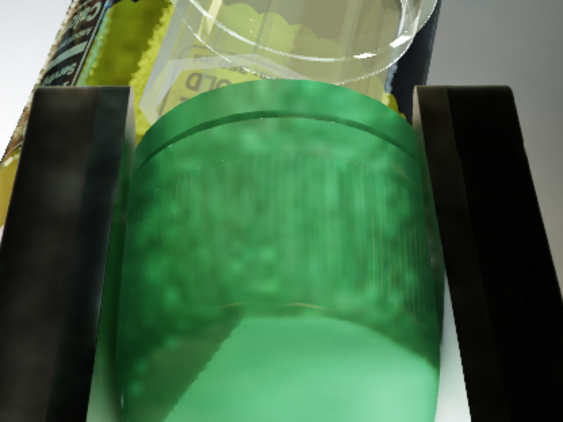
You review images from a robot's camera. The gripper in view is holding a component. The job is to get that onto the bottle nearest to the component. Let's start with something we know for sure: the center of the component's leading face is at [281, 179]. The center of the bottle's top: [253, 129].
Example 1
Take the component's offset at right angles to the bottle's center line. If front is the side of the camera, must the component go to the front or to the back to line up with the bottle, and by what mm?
To the back, 2.7 mm.

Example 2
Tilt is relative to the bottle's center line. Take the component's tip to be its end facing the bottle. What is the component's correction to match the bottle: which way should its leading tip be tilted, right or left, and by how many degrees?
Right, 12 degrees

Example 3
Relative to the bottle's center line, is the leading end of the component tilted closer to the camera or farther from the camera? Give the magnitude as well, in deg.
farther, 6 deg

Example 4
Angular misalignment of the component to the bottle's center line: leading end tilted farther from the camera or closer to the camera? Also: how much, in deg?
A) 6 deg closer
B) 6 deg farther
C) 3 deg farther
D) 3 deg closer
B
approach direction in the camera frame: [0.21, -0.68, 0.70]
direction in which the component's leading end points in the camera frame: [-0.02, -0.65, 0.76]
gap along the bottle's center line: 5.9 mm
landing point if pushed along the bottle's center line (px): [296, 121]
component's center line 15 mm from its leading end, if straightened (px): [236, 347]
